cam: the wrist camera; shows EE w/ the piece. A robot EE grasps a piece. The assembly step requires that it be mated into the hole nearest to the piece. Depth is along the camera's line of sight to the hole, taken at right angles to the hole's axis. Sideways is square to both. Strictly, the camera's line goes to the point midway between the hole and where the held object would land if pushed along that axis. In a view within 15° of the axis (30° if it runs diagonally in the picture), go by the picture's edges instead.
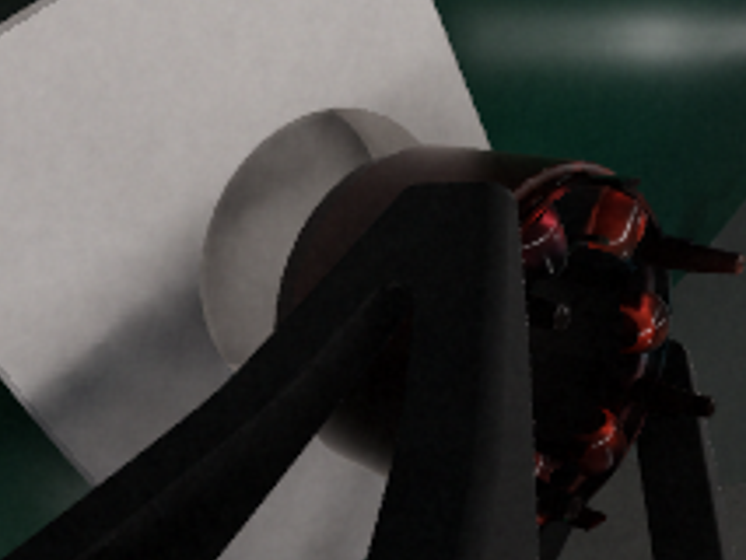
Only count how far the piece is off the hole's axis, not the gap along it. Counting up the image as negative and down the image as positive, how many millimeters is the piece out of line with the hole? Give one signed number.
+3 mm
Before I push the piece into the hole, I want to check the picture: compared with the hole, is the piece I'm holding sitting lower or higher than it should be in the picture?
lower
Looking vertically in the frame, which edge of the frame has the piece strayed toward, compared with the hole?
The bottom edge
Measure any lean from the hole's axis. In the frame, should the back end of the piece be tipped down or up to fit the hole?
down
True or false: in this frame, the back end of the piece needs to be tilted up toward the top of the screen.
False
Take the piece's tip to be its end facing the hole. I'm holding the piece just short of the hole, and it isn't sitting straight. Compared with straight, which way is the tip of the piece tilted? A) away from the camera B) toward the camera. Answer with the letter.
B
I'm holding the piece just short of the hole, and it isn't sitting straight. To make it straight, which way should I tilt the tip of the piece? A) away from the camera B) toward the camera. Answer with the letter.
A
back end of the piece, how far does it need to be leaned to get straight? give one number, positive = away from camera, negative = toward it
-2°
